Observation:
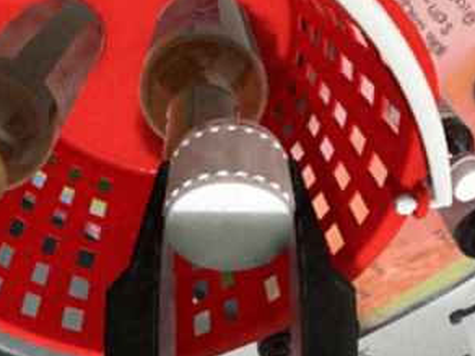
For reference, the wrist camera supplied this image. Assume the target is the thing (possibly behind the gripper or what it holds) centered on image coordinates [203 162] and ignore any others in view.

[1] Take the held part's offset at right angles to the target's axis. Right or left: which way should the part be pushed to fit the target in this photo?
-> It should be pushed to the left.
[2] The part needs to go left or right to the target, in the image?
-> Left
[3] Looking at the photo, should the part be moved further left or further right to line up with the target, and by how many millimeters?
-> Further left, 7.4 mm
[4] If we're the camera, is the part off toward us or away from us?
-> toward us
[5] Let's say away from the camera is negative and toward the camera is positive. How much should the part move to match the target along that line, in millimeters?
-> -3.3 mm
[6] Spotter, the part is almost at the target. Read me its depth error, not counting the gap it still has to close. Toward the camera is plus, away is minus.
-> +3.3 mm
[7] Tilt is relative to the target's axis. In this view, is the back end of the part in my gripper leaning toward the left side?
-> Yes
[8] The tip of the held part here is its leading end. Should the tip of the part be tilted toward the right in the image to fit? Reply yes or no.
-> no
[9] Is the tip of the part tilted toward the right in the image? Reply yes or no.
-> yes
